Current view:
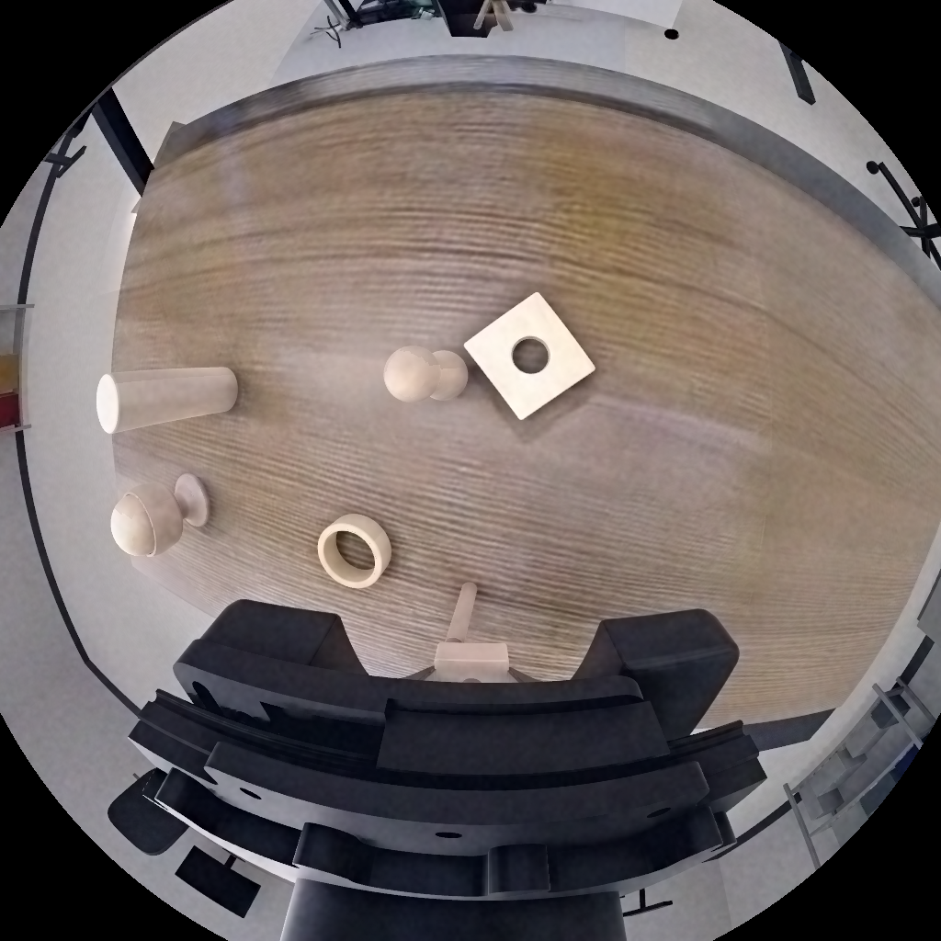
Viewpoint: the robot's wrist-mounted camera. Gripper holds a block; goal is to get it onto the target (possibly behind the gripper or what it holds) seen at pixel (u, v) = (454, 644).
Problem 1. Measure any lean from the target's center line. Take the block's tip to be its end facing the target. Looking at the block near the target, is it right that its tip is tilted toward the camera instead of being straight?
No
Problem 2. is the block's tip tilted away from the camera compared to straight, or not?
yes
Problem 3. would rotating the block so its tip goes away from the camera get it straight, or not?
no
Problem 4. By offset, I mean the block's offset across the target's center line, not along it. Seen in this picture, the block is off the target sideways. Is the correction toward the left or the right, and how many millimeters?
Toward the left, 11 mm
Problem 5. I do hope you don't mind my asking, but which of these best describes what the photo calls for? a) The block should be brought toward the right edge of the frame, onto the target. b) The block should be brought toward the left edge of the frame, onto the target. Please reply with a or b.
b
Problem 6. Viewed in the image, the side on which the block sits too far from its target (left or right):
Right
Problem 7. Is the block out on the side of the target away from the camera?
Yes
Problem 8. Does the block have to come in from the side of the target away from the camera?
Yes
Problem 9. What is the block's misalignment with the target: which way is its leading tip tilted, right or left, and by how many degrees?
Left, 4 degrees
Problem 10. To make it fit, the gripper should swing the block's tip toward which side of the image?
Right
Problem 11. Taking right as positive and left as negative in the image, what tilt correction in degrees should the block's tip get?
4°
